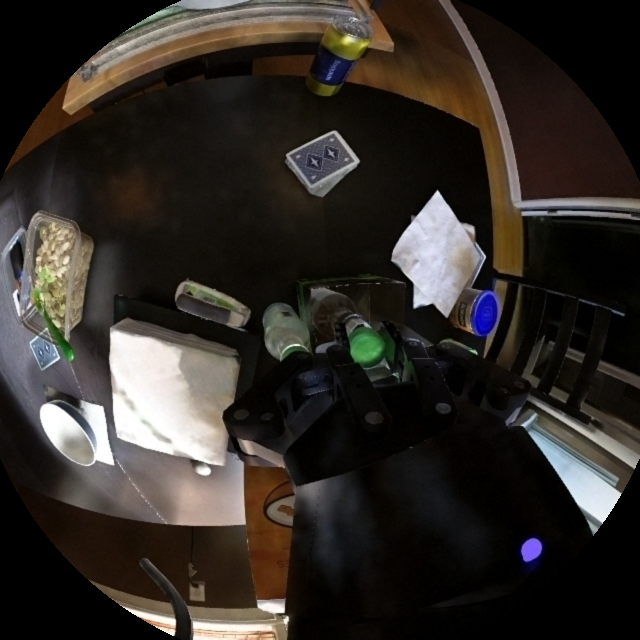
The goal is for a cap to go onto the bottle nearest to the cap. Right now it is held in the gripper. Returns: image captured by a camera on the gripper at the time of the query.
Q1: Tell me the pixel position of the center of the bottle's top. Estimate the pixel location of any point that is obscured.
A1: (361, 333)
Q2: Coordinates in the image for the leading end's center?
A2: (363, 344)
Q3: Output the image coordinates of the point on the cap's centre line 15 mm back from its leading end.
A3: (367, 351)
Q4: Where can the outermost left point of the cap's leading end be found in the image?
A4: (345, 344)
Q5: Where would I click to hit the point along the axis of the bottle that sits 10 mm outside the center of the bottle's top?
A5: (366, 337)
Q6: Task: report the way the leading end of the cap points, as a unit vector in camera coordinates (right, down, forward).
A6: [0.01, -0.22, 0.97]
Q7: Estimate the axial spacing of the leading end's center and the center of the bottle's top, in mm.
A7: 26.6 mm
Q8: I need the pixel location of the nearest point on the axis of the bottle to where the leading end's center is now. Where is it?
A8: (376, 344)
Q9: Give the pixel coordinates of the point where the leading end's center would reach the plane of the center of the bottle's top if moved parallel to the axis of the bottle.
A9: (349, 333)
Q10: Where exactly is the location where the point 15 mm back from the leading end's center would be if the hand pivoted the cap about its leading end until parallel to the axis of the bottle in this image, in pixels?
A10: (372, 351)
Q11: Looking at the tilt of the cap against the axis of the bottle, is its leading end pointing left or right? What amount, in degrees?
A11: right, 15°
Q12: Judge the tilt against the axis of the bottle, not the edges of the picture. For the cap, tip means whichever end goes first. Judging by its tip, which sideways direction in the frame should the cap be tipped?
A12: Left
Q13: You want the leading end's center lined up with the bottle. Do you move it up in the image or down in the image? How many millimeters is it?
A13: down, 1.3 mm
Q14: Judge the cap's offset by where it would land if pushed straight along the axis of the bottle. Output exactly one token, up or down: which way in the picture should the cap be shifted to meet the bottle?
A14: down
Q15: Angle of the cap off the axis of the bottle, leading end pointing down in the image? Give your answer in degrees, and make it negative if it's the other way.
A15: 2
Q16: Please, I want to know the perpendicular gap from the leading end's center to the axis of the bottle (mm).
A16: 10.3 mm
